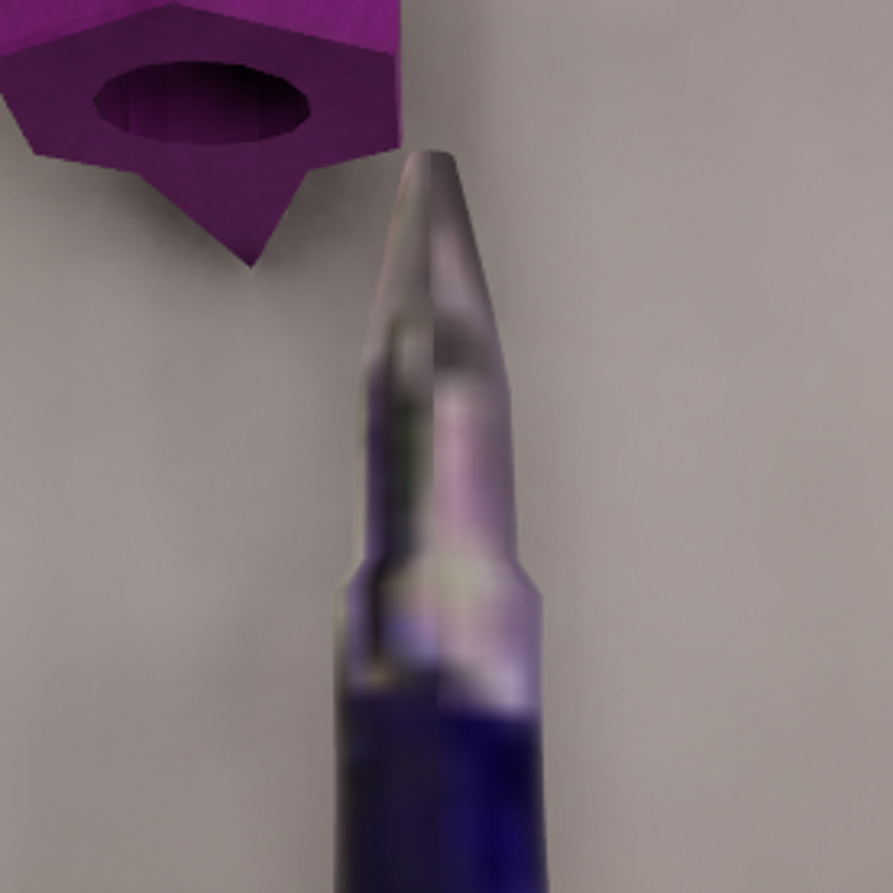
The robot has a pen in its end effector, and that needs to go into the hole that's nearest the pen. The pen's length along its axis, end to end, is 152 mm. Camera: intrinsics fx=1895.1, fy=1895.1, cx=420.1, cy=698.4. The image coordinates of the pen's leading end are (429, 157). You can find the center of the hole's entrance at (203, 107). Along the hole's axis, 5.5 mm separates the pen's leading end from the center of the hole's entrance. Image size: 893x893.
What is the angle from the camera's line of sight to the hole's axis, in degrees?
67°
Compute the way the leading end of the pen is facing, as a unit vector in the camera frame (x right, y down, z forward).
[-0.02, -1.00, 0.08]
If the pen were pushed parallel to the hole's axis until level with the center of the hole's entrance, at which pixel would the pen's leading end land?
(428, 67)
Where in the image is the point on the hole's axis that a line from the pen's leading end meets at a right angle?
(203, 193)
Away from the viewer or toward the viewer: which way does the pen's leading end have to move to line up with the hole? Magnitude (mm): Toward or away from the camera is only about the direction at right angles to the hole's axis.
away, 6.0 mm
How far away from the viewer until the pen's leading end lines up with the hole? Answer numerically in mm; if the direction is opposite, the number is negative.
6.0
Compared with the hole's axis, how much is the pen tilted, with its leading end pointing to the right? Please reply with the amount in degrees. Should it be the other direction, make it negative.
-1
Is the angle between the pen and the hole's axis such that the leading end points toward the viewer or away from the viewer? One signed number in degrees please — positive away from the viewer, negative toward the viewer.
-1
